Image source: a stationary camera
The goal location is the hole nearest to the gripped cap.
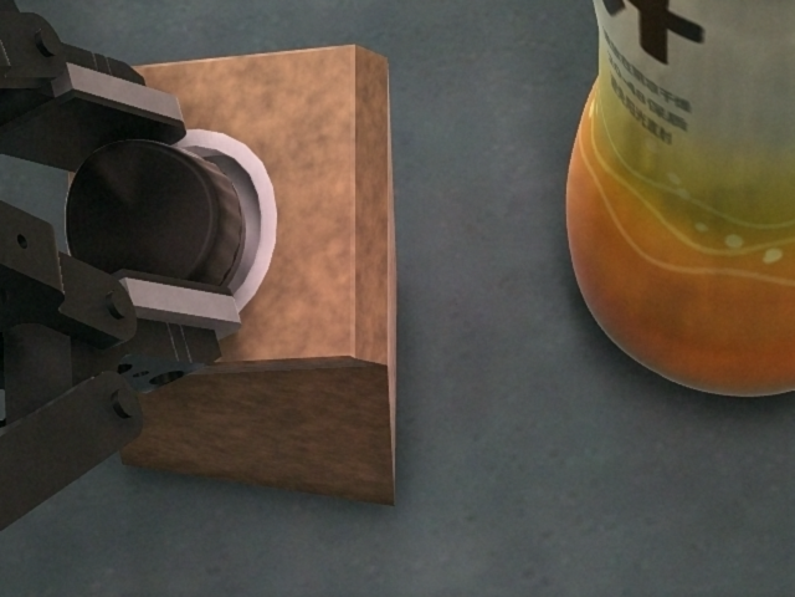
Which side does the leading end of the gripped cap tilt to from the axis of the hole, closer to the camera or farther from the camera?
Farther
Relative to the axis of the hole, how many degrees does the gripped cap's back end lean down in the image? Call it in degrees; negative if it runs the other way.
-6
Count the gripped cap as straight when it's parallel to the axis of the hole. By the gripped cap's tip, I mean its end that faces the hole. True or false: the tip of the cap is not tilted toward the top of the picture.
True
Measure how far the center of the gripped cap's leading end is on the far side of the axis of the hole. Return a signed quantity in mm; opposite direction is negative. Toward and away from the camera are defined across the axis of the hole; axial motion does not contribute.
-1
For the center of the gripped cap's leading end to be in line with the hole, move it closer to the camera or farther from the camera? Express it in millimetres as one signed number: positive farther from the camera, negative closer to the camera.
1
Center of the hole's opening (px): (182, 231)
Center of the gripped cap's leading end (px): (166, 237)
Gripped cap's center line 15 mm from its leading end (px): (139, 220)
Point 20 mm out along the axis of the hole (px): (127, 216)
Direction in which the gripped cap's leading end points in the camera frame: [0.25, 0.18, 0.95]
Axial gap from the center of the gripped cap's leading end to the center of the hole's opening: 6 mm
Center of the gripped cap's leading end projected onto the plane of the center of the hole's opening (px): (182, 241)
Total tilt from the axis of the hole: 11°
